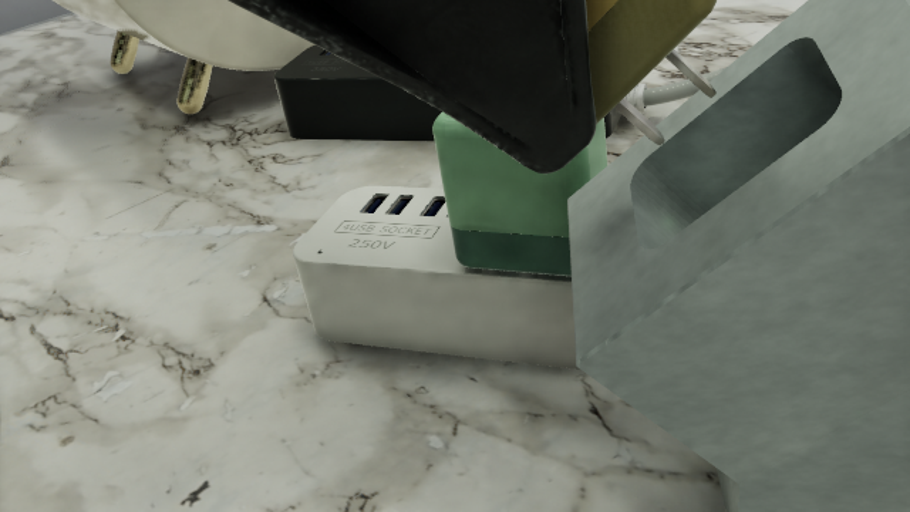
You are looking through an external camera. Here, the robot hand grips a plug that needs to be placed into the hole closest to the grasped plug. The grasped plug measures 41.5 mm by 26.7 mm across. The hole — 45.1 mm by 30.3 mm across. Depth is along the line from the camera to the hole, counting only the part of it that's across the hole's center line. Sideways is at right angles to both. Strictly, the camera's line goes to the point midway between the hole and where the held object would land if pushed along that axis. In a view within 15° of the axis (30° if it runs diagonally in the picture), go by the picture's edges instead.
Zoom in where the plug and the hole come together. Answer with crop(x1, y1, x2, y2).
crop(430, 0, 910, 480)
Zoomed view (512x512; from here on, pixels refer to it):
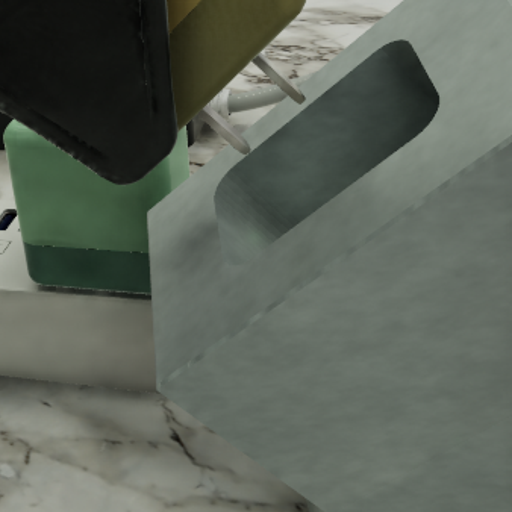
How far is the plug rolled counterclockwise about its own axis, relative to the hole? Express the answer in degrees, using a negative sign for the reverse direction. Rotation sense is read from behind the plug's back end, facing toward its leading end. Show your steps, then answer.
Across its leading end, its midline runs from (243, 152) to (304, 95)
Matched to the hole, that would run from (243, 149) to (305, 97)
So it's rolled about 7° counterclockwise
Final answer: 7
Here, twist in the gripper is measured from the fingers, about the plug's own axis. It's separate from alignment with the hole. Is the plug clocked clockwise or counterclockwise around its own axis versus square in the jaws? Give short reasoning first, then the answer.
Across its leading end, its midline runs from (243, 152) to (304, 95)
Square in the fingers, that would run from (243, 149) to (305, 98)
So it's rolled about 8° counterclockwise
Final answer: counterclockwise
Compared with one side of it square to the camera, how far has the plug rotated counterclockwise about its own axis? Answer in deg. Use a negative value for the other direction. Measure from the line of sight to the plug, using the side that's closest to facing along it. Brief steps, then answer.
Across its leading end, its midline runs from (243, 152) to (304, 95)
Square to the camera, that would run from (245, 154) to (302, 93)
So it's rolled about 9° clockwise
Final answer: -9
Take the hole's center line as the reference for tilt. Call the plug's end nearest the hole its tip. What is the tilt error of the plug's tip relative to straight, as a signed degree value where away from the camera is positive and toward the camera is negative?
-2°
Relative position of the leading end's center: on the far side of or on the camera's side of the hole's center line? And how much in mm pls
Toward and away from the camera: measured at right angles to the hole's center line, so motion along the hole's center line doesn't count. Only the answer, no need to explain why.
2.7 mm to the far side
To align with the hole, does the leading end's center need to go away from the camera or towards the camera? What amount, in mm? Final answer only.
2.7 mm towards
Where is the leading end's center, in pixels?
(273, 124)
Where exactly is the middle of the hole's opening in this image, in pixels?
(314, 152)
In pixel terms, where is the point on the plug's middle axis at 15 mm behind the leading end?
(215, 71)
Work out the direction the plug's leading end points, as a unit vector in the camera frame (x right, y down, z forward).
[0.76, 0.56, 0.34]
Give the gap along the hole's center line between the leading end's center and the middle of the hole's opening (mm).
8.3
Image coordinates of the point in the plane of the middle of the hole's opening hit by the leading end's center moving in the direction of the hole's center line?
(304, 152)
